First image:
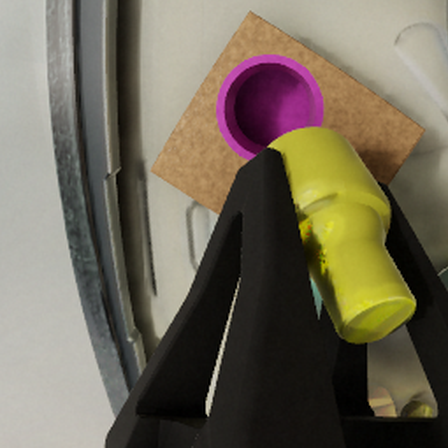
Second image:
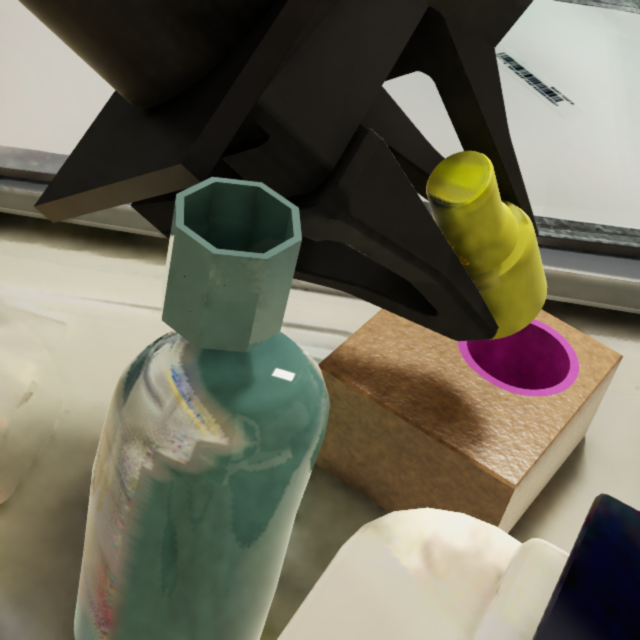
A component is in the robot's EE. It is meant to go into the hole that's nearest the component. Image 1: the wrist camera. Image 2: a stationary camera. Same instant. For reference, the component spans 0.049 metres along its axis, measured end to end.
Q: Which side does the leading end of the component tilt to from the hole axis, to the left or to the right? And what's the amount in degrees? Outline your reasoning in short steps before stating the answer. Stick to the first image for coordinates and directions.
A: Leading end at (303, 173)
30 mm back along its center line: (343, 253)
If it were straight, that would be at (310, 198)
The difference has a component of 36.0 px to the right
At about 4.92 px/mm, that's 36.0 / 4.92 = 7.3 mm
Its back end leans asin(7.3 / 30) = 14° that way, so its leading end points to the left
Final answer: Left, 14 degrees

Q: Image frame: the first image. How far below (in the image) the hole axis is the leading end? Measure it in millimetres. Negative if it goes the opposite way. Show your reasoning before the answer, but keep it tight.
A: Leading end at (303, 173), hole at (269, 109)
Gap along the axis ≈ 25.8 mm
Pushed straight in, it lands at (299, 160)
Its miss has a component of 50.8 px toward the bottom of the picture
Scale that way ≈ 3.14 px/mm
Offset = 50.8 / 3.14 = 16.2 mm
Final answer: 16.2

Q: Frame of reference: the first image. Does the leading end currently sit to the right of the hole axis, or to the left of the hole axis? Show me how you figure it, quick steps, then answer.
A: Leading end at (303, 173), hole at (269, 109)
Gap along the axis ≈ 25.8 mm
Pushed straight in, it lands at (299, 160)
Its miss has a component of 30.2 px to the right
Scale that way ≈ 3.16 px/mm
Offset = 30.2 / 3.16 = 9.6 mm
Final answer: Right

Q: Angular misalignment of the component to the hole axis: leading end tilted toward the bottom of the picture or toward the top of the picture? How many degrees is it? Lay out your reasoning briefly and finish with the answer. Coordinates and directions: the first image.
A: Leading end at (303, 173)
30 mm back along its center line: (343, 253)
If it were straight, that would be at (310, 198)
The difference has a component of 61.6 px toward the bottom of the picture
At about 4.74 px/mm, that's 61.6 / 4.74 = 13.0 mm
Its back end leans asin(13.0 / 30) = 26° that way, so its leading end points toward the top of the picture
Final answer: Up, 26 degrees
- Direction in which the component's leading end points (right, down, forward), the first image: [-0.29, -0.59, 0.76]
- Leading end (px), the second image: (491, 296)
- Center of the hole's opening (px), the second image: (518, 352)
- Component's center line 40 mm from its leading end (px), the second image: (464, 200)
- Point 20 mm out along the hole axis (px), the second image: (540, 298)
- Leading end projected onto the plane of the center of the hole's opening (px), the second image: (465, 366)

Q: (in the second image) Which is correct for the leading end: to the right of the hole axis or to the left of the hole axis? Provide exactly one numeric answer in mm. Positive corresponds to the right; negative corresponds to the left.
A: -12.2
